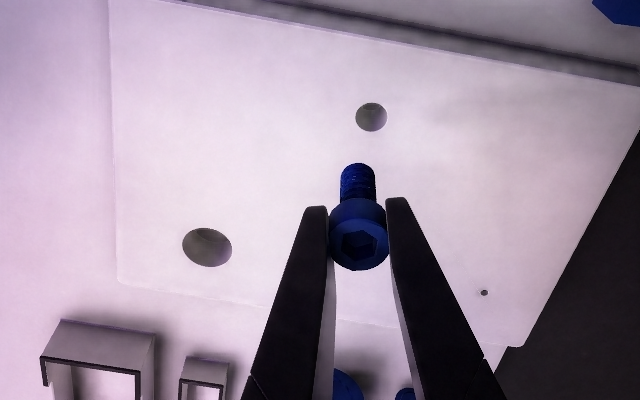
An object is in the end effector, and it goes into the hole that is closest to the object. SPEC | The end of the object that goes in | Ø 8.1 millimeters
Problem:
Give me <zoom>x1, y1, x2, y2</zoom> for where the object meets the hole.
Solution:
<zoom>270, 40, 530, 300</zoom>
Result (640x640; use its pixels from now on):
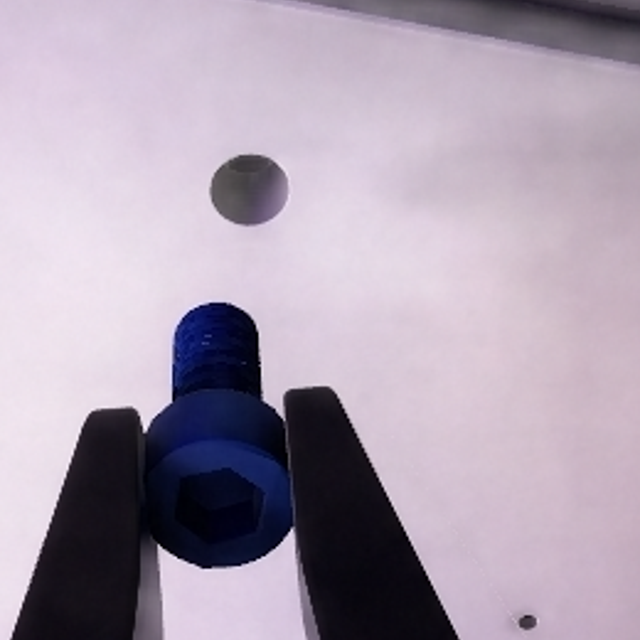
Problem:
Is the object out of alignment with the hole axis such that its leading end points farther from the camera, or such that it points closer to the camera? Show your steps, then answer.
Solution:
Leading end at (216, 337)
20 mm back along its center line: (217, 449)
If it were straight, that would be at (215, 463)
The difference has a component of 13.5 px closer to the camera
At about 9.52 px/mm, that's 13.5 / 9.52 = 1.4 mm
Its back end leans asin(1.4 / 20) = 4° that way, so its leading end points farther from the camera
Answer: Farther
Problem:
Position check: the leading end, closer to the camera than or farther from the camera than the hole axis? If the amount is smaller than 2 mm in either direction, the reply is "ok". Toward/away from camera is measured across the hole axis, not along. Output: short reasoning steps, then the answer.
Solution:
Leading end at (216, 337), hole at (249, 190)
Gap along the axis ≈ 35.7 mm
Pushed straight in, it lands at (216, 172)
Its miss has a component of 19.7 px closer to the camera
Scale that way ≈ 7.81 px/mm
Offset = 19.7 / 7.81 = 2.5 mm
Answer: Closer
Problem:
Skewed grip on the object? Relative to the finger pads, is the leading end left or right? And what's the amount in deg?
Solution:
0 degrees
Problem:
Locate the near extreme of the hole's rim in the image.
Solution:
(249, 155)
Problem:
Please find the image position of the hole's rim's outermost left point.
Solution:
(211, 191)
